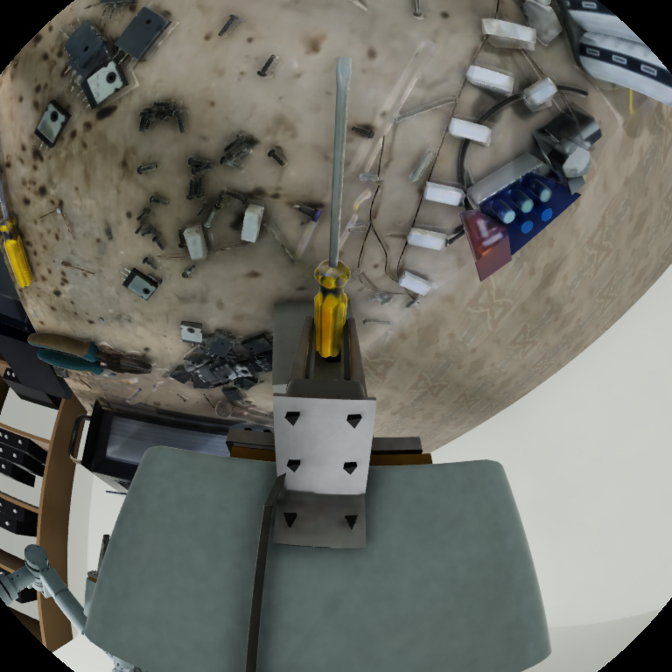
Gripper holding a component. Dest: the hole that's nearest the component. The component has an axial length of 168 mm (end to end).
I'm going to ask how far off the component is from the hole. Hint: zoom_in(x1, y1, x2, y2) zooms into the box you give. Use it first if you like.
zoom_in(250, 270, 390, 410)
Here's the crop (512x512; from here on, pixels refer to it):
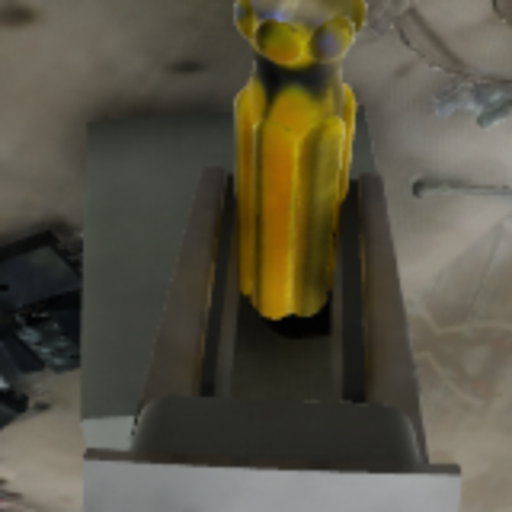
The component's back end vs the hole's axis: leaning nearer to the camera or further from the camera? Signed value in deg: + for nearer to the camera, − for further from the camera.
-1
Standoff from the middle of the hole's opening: 9.2 mm
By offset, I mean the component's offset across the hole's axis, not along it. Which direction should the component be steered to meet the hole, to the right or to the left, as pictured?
It should be steered to the right.
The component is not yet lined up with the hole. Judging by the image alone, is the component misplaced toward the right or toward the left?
Toward the left
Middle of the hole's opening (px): [305, 292]
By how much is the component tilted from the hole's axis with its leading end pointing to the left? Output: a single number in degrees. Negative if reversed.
1
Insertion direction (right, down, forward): [-0.03, 0.62, 0.78]
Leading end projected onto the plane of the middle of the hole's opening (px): [285, 315]
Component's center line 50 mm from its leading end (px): [296, 88]
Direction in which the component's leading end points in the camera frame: [-0.05, 0.63, 0.77]
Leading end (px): [285, 287]
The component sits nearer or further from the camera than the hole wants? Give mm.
Nearer, 5.7 mm.
